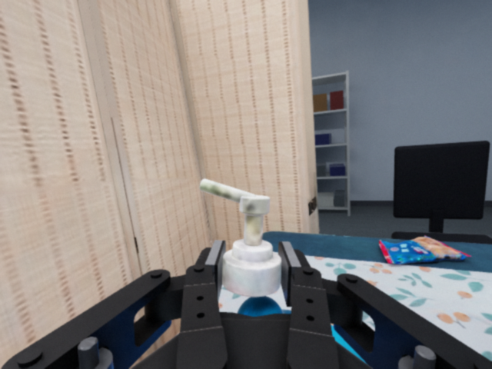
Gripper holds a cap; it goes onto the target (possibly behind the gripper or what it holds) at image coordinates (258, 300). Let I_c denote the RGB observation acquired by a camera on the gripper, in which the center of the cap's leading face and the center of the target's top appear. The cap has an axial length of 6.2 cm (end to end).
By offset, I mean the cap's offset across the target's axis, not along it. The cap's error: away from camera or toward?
Away from the camera.

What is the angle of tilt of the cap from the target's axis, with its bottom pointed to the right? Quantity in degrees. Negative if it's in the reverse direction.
-8

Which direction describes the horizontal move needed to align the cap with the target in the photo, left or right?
Right

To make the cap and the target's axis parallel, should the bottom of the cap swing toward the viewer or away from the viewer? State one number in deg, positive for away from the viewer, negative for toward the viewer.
+7

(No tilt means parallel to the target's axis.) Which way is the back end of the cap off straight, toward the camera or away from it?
Away from the camera, by 7°.
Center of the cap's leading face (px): [251, 282]
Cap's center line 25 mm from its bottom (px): [252, 242]
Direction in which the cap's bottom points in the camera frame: [-0.05, 1.00, 0.06]
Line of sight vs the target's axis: 54°
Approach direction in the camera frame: [0.09, 0.98, 0.18]
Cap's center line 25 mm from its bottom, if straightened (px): [247, 244]
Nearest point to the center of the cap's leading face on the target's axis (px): [257, 287]
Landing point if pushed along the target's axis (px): [252, 294]
